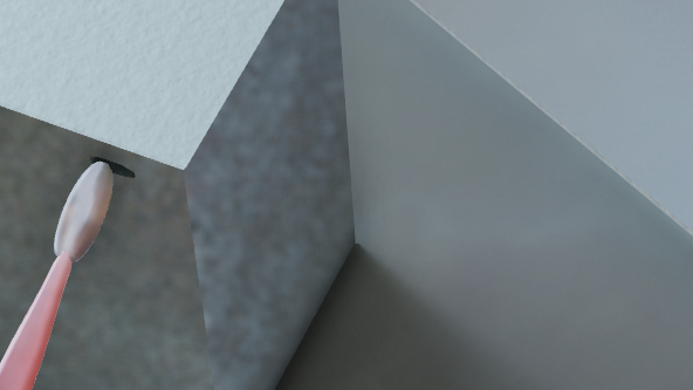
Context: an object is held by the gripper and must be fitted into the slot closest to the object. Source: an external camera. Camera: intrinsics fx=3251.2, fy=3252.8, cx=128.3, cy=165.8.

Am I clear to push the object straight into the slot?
Not yet. Tilt the object's rear end 8.3° to the left and 6.5° nearer to the camera, pivoting on its leading end. Move the object 1.4 mm to the right and 1.6 mm further from the camera. Then slide it straight in.
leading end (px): [103, 164]
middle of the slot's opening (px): [112, 167]
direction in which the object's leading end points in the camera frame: [0.35, -0.86, 0.38]
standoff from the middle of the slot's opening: 1.3 mm
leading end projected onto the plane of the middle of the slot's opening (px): [107, 158]
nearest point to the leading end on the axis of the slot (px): [108, 173]
